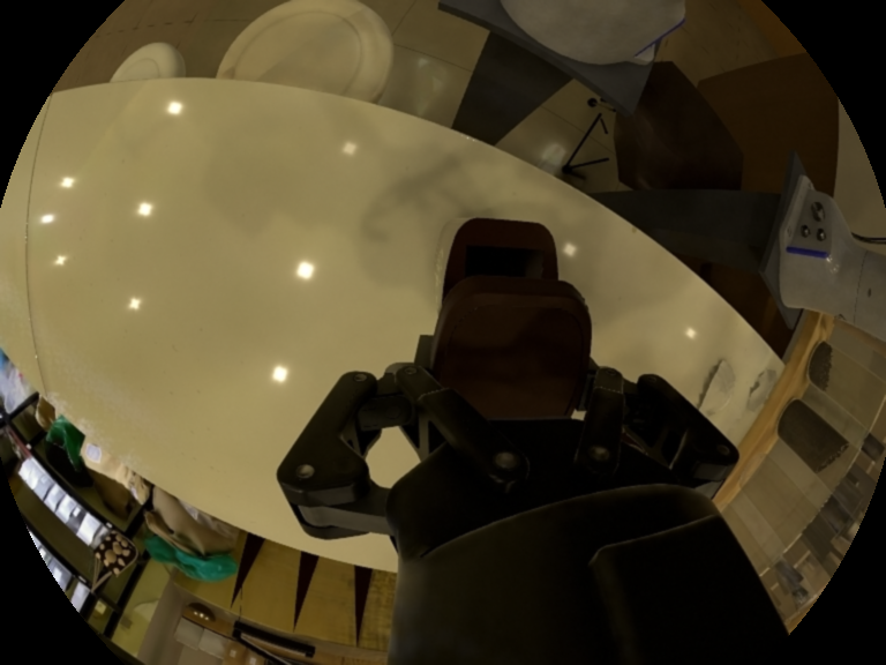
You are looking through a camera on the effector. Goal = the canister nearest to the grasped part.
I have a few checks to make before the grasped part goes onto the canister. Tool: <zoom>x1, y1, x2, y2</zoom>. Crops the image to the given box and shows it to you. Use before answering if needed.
<zoom>330, 170, 720, 560</zoom>
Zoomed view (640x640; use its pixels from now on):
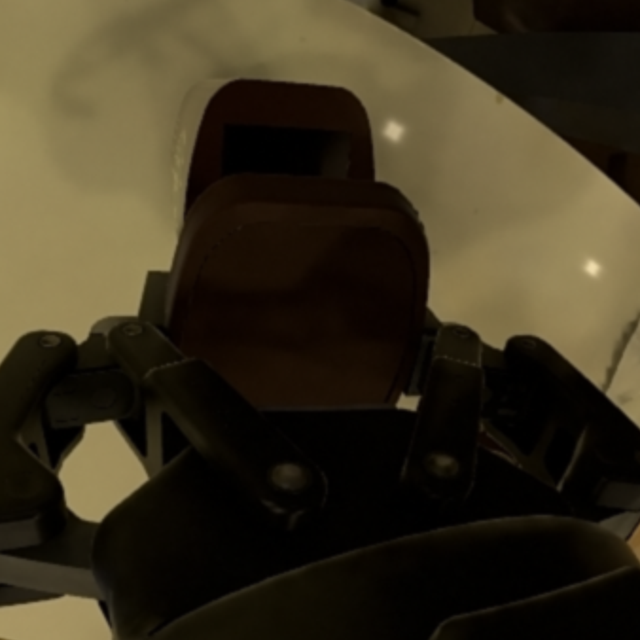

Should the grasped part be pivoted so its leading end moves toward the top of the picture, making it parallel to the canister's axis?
No

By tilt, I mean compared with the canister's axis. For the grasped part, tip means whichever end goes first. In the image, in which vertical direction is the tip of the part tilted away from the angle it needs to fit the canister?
Up
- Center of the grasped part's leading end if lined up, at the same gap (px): (314, 259)
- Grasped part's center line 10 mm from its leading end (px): (293, 364)

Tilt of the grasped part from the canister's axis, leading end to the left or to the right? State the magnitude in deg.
Right, 5°

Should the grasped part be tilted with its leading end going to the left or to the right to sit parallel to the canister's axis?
Left
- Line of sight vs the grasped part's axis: 39°

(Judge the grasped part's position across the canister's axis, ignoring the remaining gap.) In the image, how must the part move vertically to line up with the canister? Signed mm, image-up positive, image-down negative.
+24.4 mm

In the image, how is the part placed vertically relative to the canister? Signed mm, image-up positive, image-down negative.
-24.4 mm
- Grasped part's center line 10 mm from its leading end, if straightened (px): (298, 358)
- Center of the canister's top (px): (282, 223)
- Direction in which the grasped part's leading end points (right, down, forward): [0.02, -0.50, 0.87]
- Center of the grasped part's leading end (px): (288, 341)

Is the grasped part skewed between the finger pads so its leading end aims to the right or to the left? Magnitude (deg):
0°
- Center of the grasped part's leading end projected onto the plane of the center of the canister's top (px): (263, 292)
